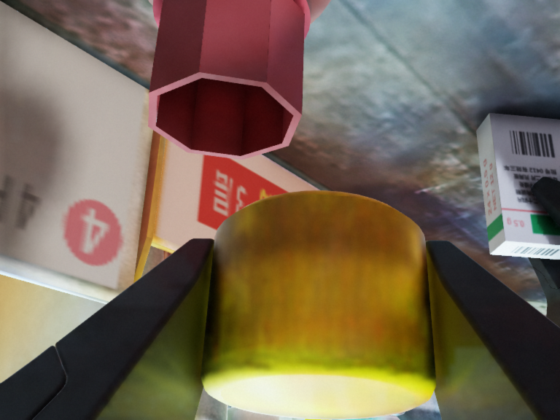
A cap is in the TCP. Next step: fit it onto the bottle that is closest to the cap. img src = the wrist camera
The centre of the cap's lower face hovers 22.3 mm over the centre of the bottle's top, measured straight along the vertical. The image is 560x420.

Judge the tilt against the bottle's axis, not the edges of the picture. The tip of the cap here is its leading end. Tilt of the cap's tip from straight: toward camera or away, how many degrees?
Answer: Away, 3.8°
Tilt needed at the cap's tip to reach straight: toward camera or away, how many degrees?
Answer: Toward, 3.8°
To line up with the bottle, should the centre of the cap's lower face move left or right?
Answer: Left
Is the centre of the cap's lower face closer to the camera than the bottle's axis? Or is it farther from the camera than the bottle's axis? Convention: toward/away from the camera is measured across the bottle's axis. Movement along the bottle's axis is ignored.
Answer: Closer
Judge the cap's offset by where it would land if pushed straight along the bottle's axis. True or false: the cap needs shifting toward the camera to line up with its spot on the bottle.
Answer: False
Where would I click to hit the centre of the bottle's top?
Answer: (223, 120)
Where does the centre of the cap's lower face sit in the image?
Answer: (319, 236)
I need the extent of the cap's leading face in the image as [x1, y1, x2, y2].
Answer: [219, 184, 420, 275]
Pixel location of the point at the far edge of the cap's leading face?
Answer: (310, 275)
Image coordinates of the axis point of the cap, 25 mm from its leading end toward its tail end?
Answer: (317, 389)
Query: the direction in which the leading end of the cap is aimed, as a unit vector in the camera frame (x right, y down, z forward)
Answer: [0.04, -0.88, 0.48]
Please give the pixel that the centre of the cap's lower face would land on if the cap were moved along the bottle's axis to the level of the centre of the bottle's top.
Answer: (320, 121)
